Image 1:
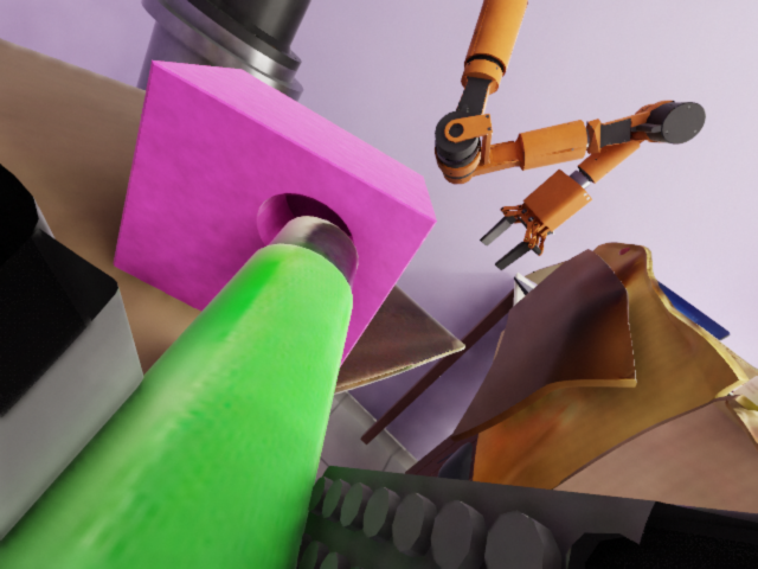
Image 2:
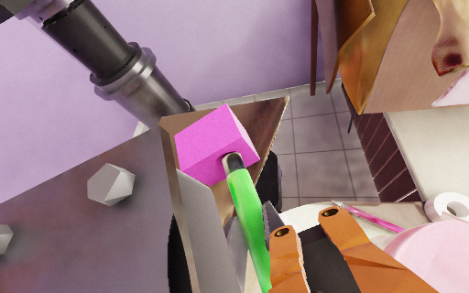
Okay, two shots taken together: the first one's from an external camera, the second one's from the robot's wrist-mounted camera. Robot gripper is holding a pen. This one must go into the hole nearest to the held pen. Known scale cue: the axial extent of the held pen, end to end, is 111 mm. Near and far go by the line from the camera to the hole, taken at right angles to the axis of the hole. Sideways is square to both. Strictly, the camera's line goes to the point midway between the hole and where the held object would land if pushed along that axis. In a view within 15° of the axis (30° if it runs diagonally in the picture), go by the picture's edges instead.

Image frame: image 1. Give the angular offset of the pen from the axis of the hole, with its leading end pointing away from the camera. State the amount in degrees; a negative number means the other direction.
0.9
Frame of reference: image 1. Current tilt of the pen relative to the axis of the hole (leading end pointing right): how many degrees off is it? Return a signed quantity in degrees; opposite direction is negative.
1.0
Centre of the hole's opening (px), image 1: (306, 237)
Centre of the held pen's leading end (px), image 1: (322, 245)
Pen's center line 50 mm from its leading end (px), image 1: (241, 405)
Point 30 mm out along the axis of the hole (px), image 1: (267, 305)
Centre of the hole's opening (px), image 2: (227, 158)
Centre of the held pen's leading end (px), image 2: (230, 156)
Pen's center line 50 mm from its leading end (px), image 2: (248, 206)
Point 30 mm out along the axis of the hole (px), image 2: (237, 185)
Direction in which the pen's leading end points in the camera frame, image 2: [-0.29, -0.75, 0.59]
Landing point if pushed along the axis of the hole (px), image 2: (230, 156)
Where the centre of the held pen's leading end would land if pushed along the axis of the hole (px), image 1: (323, 243)
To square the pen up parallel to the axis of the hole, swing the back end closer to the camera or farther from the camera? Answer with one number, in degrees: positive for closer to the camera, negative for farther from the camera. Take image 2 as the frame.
-0.6
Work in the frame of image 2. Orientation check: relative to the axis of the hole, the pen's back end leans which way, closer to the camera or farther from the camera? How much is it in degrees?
Closer, 0.6 degrees
